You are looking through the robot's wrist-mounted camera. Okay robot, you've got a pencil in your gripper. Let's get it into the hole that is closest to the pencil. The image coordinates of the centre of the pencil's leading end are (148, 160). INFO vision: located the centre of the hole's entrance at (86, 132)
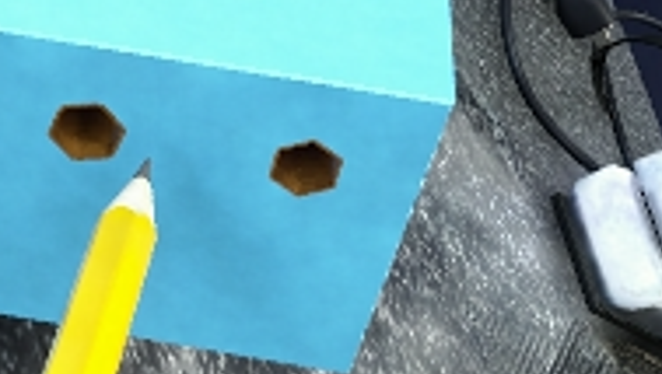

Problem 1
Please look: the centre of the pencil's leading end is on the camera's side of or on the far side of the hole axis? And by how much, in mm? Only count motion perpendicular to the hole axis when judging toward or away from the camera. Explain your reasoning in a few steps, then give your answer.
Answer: Leading end at (148, 160), hole at (86, 132)
Gap along the axis ≈ 6.5 mm
Pushed straight in, it lands at (153, 125)
Its miss has a component of 17.1 px towards the camera
Scale that way ≈ 6.38 px/mm
Offset = 17.1 / 6.38 = 2.7 mm
So: Camera's side, 2.7 mm
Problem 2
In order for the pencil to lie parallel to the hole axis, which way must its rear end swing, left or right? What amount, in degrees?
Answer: Right, 6 degrees
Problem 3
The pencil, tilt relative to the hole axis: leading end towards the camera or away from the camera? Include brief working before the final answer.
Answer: Leading end at (148, 160)
30 mm back along its center line: (98, 314)
If it were straight, that would be at (120, 345)
The difference has a component of 24.1 px towards the camera
At about 6.51 px/mm, that's 24.1 / 6.51 = 3.7 mm
Its rear end leans asin(3.7 / 30) = 7° that way, so its leading end points away from the camera
So: Away
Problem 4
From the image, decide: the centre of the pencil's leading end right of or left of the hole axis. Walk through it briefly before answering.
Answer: Leading end at (148, 160), hole at (86, 132)
Gap along the axis ≈ 6.5 mm
Pushed straight in, it lands at (153, 125)
Its miss has a component of 64.9 px right
Scale that way ≈ 8.21 px/mm
Offset = 64.9 / 8.21 = 7.9 mm
So: Right
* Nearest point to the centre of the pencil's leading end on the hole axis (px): (79, 166)
